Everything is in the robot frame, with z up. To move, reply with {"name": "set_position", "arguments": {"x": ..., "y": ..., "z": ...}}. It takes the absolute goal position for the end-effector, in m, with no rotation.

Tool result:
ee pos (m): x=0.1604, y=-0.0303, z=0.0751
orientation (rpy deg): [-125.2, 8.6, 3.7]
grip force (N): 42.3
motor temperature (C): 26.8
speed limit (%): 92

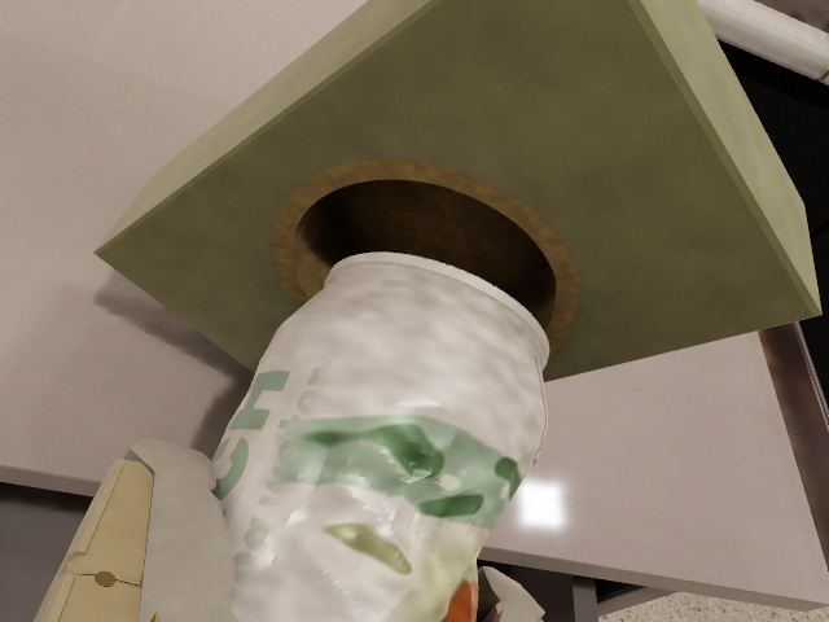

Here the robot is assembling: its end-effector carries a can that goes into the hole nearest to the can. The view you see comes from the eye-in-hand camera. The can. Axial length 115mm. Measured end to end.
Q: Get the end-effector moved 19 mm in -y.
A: {"name": "set_position", "arguments": {"x": 0.1604, "y": -0.0493, "z": 0.0751}}
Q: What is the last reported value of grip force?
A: 42.3 N
